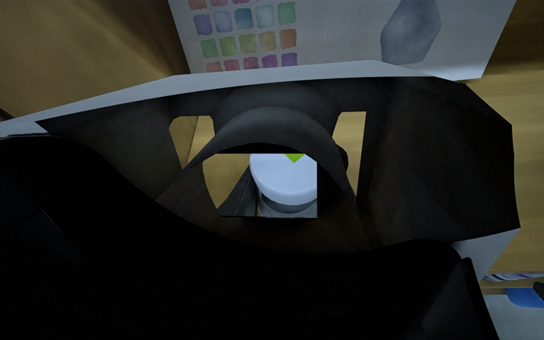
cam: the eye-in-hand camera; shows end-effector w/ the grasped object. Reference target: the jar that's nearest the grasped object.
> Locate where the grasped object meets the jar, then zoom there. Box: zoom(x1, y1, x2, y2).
zoom(240, 130, 360, 250)
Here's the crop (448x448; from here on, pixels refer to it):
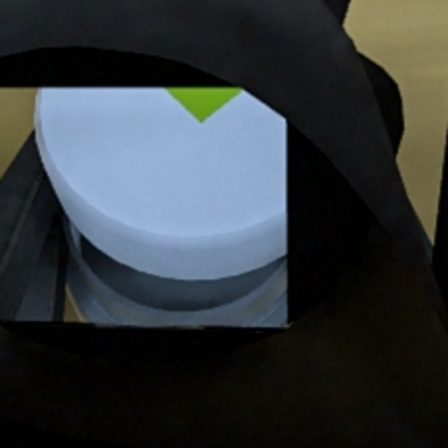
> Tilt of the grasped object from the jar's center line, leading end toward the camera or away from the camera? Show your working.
Leading end at (194, 141)
10 mm back along its center line: (192, 108)
If it were straight, that would be at (192, 106)
The difference has a component of 1.5 px toward the camera
At about 5.67 px/mm, that's 1.5 / 5.67 = 0.3 mm
Its rear end leans asin(0.3 / 10) = 2° that way, so its leading end points away from the camera
Final answer: Away
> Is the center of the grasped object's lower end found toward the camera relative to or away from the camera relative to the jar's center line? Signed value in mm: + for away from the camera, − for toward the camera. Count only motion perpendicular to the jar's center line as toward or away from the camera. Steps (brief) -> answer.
Leading end at (194, 141), jar at (183, 200)
Gap along the axis ≈ 10.8 mm
Pushed straight on, it lands at (197, 173)
Its miss has a component of 25.0 px away from the camera
Scale that way ≈ 5.25 px/mm
Offset = 25.0 / 5.25 = 4.8 mm
Final answer: +4.8
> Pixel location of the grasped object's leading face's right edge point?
(344, 128)
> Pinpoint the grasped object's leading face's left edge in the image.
(50, 154)
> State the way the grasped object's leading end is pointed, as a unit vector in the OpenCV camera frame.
[0.12, 0.48, 0.87]
